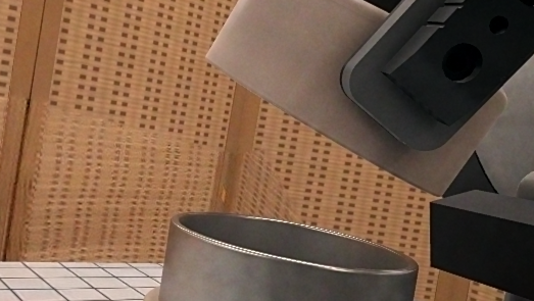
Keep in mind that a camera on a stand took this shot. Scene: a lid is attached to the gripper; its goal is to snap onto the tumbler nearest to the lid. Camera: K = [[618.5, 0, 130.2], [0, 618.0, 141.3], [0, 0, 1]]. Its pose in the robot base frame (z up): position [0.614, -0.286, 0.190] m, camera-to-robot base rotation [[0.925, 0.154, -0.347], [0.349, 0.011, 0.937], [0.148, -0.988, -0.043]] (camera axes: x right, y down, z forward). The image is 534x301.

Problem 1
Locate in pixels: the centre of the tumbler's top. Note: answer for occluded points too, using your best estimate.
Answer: (289, 236)
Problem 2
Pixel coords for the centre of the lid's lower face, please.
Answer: (317, 123)
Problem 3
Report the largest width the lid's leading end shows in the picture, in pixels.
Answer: 273 px
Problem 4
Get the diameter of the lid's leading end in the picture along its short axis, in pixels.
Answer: 12 px
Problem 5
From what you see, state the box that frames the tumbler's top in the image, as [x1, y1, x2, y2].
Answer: [170, 210, 419, 272]
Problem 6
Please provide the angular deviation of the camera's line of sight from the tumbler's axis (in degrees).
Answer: 81°
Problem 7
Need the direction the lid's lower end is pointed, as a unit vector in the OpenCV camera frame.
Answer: [-0.49, 0.85, 0.22]
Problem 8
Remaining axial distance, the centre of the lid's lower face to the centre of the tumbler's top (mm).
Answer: 27 mm
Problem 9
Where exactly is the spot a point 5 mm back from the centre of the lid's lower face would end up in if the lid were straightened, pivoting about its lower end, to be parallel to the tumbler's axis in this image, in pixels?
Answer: (320, 103)
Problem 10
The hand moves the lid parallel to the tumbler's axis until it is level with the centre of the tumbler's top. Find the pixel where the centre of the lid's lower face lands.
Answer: (299, 234)
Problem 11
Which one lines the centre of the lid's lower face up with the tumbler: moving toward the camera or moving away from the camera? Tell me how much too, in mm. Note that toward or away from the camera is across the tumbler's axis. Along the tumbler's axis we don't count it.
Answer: Toward, 7 mm
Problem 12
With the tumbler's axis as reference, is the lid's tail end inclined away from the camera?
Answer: No
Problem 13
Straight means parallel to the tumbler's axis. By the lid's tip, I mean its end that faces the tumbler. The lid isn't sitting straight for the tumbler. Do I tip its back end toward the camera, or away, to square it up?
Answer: Away
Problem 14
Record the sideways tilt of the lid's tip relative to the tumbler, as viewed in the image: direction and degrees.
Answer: Left, 23°
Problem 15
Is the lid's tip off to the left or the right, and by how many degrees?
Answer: The left, 23°
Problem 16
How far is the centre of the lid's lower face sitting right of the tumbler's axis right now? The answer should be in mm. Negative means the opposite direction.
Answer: 2
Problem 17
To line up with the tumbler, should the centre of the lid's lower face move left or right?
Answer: Left
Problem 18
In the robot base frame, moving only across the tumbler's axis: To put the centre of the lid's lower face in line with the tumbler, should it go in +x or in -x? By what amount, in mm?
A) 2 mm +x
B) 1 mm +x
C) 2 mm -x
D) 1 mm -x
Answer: C
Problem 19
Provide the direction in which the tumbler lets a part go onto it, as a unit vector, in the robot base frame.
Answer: [0.00, 0.00, -1.00]
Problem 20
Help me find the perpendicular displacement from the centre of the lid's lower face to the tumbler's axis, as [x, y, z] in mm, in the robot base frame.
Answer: [-1.6, -7.1, 0.0]
